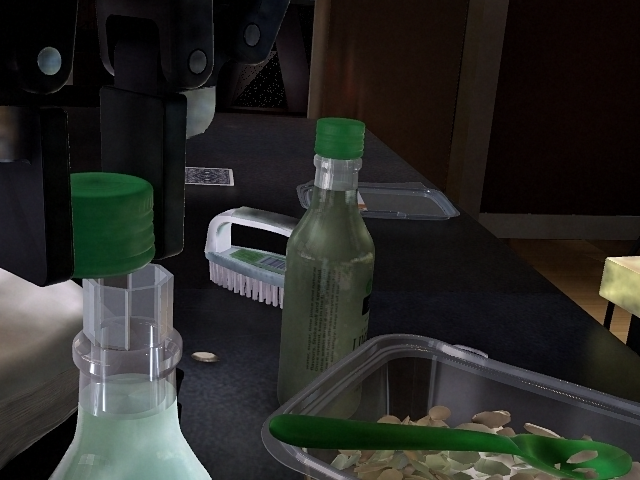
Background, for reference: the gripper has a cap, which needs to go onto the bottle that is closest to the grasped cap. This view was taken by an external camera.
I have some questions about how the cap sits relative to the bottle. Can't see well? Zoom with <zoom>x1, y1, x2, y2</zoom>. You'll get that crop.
<zoom>0, 90, 300, 390</zoom>
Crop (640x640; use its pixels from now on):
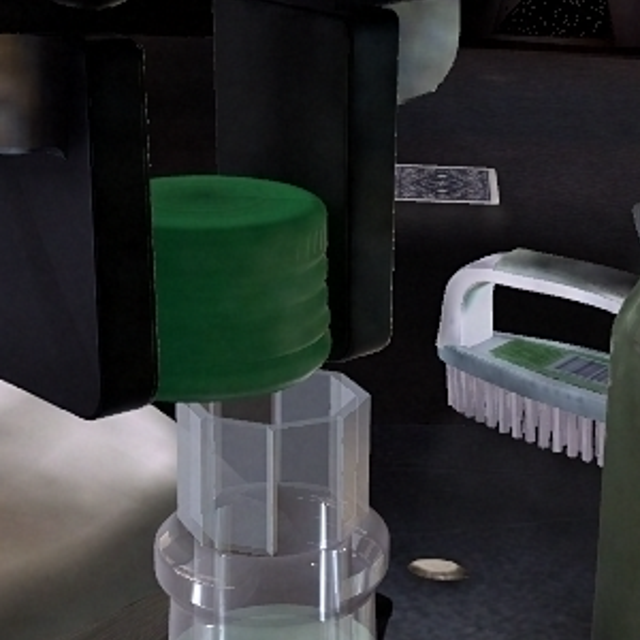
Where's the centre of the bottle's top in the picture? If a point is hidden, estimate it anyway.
[273, 395]
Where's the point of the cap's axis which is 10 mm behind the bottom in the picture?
[204, 274]
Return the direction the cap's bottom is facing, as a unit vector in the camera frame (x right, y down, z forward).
[-0.06, 0.95, 0.30]
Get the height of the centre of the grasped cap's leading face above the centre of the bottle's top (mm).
4.1
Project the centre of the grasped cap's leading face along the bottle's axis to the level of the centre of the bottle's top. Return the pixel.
[207, 402]
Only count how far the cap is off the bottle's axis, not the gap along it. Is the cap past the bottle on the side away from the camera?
No
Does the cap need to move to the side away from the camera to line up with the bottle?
Yes
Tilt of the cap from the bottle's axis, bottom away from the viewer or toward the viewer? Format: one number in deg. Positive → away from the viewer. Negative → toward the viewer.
-0.4
